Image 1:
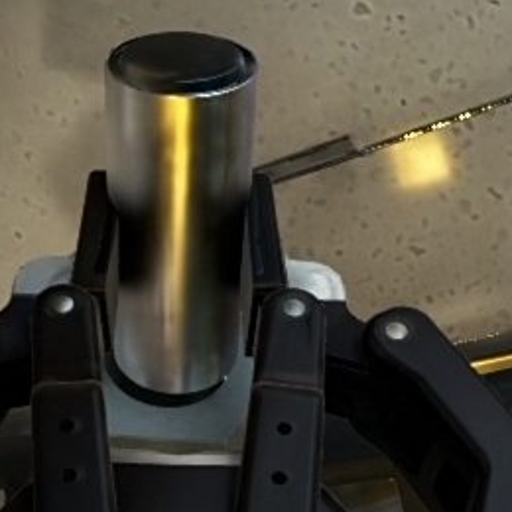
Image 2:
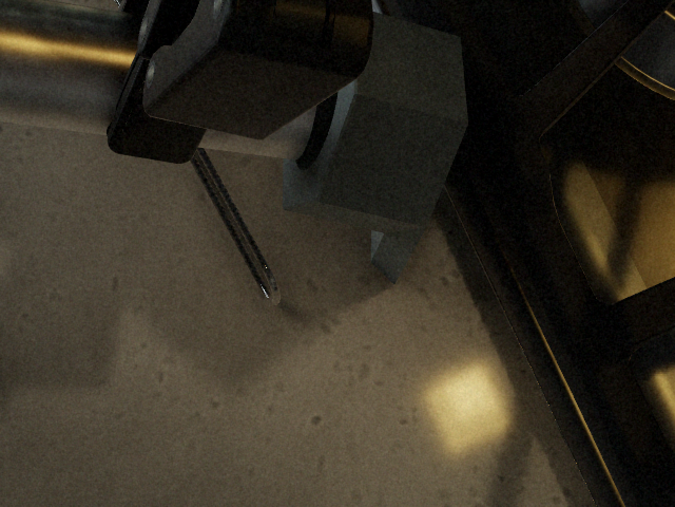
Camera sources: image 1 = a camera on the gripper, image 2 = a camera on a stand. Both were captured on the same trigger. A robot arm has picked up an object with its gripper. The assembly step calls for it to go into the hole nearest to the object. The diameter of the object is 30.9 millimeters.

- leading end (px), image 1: (176, 348)
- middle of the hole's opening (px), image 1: (166, 357)
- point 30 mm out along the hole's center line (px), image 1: (175, 274)
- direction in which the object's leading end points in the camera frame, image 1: [-0.03, 0.88, 0.47]
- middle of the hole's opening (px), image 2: (316, 110)
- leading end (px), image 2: (302, 101)
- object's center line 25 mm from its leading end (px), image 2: (208, 87)
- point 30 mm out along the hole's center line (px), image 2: (206, 82)
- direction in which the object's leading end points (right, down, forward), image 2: [0.95, 0.10, 0.28]
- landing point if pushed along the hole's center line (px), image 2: (316, 104)
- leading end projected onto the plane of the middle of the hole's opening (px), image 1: (175, 358)
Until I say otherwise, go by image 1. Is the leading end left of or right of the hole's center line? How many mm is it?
2.1 mm right
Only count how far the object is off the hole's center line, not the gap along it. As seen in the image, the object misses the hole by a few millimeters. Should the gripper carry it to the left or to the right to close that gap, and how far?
To the left, 2.1 mm
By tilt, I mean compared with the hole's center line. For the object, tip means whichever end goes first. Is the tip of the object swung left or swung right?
It's swung right.
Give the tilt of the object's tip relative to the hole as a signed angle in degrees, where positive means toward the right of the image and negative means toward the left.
+3.7°
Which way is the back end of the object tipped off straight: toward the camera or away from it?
The back end is tipped away from the camera.
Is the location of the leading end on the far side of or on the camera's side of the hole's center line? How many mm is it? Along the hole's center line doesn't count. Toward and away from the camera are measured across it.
0.1 mm to the camera's side
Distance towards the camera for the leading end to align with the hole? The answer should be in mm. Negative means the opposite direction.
-0.1
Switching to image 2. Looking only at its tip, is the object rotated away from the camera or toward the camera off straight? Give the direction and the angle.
Toward the camera, 1.7°
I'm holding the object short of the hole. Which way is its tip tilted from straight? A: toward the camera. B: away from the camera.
A
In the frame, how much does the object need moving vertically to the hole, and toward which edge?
1.6 mm, toward the bottom edge
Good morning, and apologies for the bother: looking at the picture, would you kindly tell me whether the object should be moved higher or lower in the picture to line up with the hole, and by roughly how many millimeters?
Lower, by 1.6 mm
